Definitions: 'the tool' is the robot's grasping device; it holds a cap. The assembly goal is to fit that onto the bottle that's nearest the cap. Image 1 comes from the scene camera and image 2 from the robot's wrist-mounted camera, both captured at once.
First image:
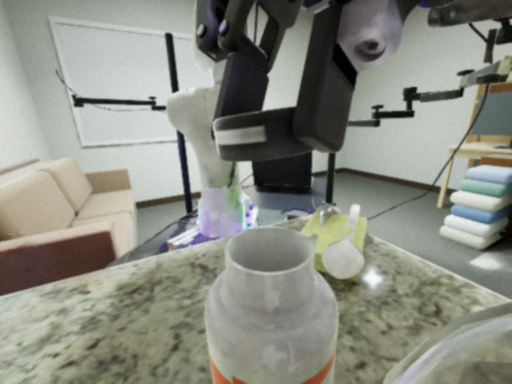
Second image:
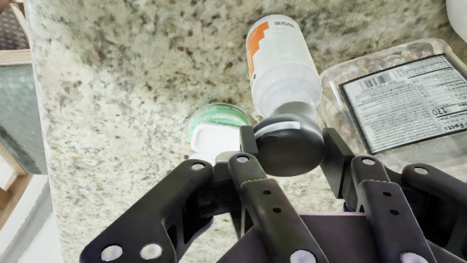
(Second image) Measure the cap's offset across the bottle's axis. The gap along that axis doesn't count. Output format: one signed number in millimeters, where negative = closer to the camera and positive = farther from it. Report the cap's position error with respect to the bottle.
-18
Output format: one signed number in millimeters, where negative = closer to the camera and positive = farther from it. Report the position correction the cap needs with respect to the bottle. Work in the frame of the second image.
18
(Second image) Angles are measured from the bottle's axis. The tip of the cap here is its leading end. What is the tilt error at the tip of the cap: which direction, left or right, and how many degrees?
Right, 5°
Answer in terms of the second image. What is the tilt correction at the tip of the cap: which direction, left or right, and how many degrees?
Left, 5°
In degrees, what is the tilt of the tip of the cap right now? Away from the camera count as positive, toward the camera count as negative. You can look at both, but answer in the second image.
-3°
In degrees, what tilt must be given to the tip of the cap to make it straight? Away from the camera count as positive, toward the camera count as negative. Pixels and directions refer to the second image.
+3°
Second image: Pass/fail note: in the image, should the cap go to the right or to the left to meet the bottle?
To the right
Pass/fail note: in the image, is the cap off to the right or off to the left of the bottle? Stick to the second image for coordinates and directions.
Off to the left
